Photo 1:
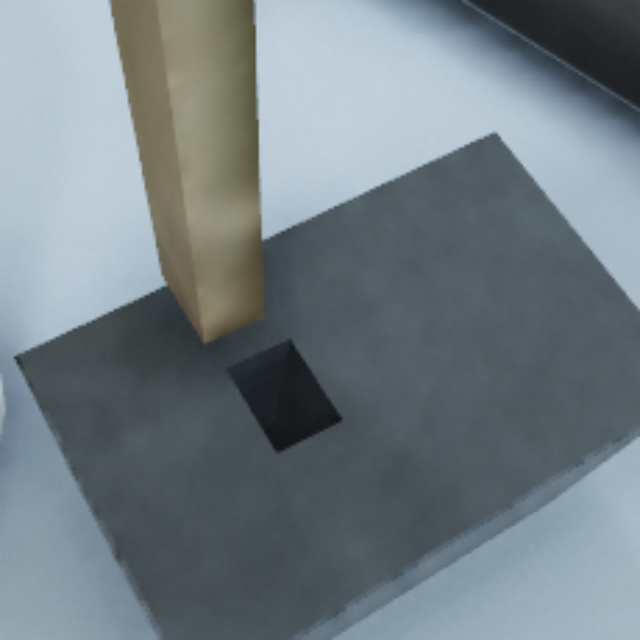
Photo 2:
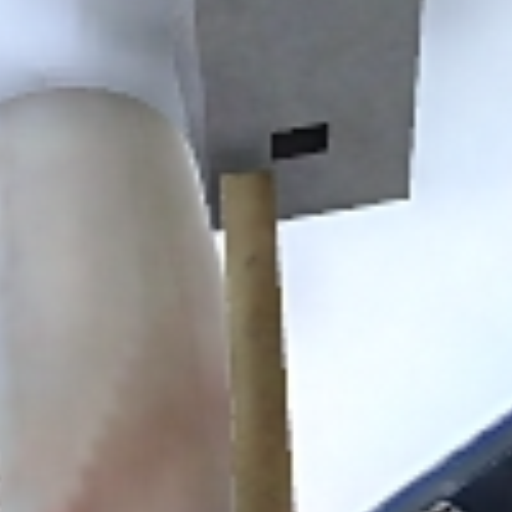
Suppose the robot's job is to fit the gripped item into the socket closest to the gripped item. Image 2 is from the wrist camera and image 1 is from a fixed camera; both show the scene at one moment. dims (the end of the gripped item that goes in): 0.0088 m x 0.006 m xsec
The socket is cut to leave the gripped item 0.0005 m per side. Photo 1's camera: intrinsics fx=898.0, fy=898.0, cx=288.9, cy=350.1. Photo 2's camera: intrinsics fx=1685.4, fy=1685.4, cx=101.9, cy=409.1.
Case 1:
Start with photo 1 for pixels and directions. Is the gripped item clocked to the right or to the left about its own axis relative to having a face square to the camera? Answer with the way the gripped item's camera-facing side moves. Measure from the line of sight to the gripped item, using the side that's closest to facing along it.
right
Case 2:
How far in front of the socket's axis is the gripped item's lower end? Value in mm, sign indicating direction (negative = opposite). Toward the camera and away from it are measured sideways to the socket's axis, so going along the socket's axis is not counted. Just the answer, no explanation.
-6.9
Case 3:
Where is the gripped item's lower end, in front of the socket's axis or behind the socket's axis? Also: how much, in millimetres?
behind, 6.9 mm
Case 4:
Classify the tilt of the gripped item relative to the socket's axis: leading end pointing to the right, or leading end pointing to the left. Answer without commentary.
right
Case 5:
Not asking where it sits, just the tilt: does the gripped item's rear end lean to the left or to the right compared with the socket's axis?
left
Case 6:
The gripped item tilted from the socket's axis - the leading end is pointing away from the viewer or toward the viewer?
toward
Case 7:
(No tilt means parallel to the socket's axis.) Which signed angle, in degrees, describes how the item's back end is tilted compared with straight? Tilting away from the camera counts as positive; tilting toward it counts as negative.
+6.7°
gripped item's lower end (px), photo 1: (212, 296)
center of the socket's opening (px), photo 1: (283, 394)
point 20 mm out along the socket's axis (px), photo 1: (304, 295)
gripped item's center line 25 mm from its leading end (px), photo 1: (188, 87)
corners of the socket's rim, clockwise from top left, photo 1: (225, 369), (289, 336), (342, 420), (278, 455)
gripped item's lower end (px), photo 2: (247, 183)
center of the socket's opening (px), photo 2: (299, 142)
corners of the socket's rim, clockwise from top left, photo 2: (270, 132), (329, 122), (328, 151), (271, 161)
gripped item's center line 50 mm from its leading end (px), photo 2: (261, 437)
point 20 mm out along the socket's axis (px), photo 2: (324, 233)
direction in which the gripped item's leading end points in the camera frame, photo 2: [0.00, -0.84, 0.55]
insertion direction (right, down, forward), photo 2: [-0.14, -0.82, 0.56]
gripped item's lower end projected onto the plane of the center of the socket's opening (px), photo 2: (241, 161)
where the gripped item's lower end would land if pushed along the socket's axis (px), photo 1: (212, 321)
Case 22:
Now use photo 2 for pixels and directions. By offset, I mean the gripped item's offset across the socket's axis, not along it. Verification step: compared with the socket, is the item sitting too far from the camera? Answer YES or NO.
YES
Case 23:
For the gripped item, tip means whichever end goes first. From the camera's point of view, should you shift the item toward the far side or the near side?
The near side
